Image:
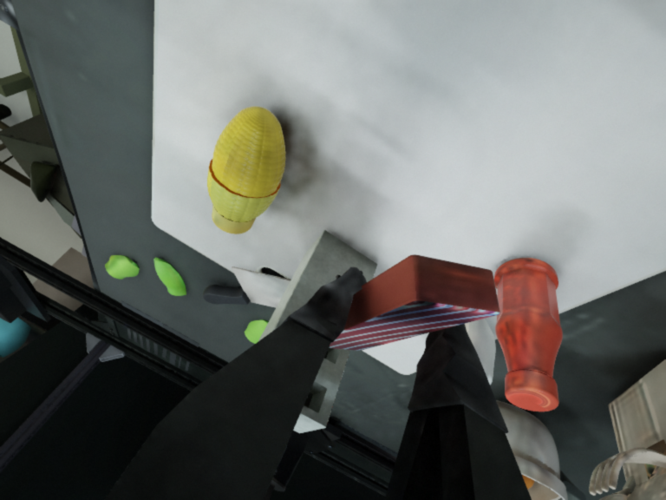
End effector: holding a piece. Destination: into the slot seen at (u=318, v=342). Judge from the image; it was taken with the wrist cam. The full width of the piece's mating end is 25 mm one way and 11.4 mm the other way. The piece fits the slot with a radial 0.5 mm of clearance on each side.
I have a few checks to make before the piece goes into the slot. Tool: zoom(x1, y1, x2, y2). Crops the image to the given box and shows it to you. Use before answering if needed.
zoom(200, 130, 530, 460)
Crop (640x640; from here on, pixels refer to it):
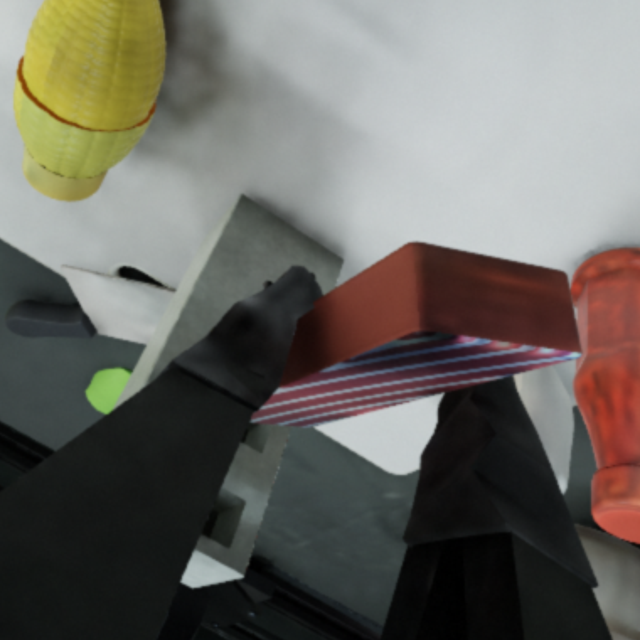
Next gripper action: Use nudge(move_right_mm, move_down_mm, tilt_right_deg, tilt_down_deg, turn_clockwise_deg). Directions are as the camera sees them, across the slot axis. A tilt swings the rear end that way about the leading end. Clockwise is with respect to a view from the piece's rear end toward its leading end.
nudge(9.1, -8.8, 5, -9, 24)
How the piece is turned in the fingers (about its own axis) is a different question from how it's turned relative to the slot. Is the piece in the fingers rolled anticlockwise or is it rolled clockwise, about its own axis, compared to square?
Anticlockwise
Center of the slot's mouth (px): (230, 411)
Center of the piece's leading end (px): (260, 397)
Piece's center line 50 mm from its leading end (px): (384, 346)
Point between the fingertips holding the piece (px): (391, 321)
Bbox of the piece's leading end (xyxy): [205, 365, 311, 428]
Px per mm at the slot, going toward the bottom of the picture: 3.6
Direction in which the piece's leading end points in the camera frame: [-0.38, 0.38, 0.85]
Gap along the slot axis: 36.0 mm
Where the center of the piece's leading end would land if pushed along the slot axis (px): (197, 438)
